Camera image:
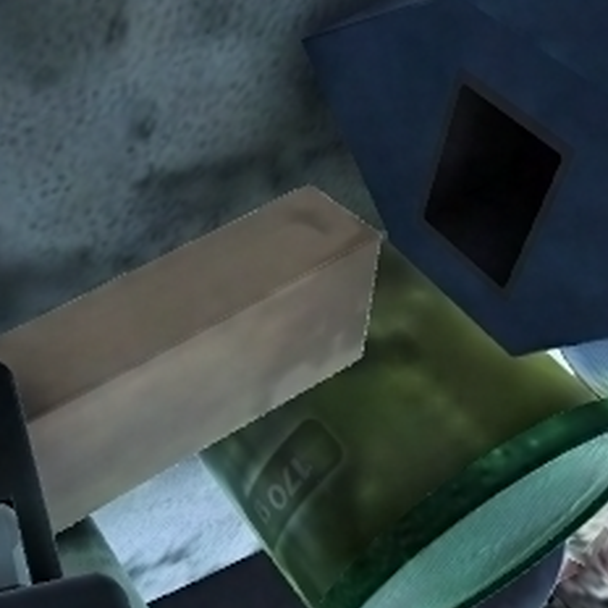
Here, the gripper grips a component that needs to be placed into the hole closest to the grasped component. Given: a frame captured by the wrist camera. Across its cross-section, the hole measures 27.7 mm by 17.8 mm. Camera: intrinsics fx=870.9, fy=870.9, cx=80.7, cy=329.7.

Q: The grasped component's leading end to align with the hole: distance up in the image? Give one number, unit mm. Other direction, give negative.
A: 0.3
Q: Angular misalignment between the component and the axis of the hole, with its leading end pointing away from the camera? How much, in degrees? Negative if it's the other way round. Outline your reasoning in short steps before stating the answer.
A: If it were straight, the component would be seen about 63° from end-on
It's seen about 58° from end-on
Its tail end leans 63 - 58 = 5° closer to the camera, so its leading end points farther from the camera
Answer: 5
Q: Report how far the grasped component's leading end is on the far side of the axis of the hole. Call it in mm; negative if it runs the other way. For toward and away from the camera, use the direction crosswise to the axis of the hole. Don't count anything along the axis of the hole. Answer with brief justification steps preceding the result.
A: Leading end at (337, 272), hole at (484, 191)
Gap along the axis ≈ 23.3 mm
Pushed straight in, it lands at (463, 204)
Its miss has a component of 24.5 px farther from the camera
Scale that way ≈ 4.37 px/mm
Offset = 24.5 / 4.37 = 5.6 mm
Answer: 5.6
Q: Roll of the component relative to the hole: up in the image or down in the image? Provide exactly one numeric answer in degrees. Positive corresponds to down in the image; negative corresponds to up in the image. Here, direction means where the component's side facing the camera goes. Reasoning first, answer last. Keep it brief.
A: Across its leading end, its midline runs from (304, 247) to (373, 300)
Matched to the hole, that would run from (305, 242) to (372, 305)
So it's rolled about 8° up in the image
Answer: -8
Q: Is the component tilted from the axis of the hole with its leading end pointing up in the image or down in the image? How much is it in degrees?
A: 0°
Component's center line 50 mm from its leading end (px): (39, 432)
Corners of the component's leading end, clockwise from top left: (309, 181), (384, 233), (363, 358), (299, 305)
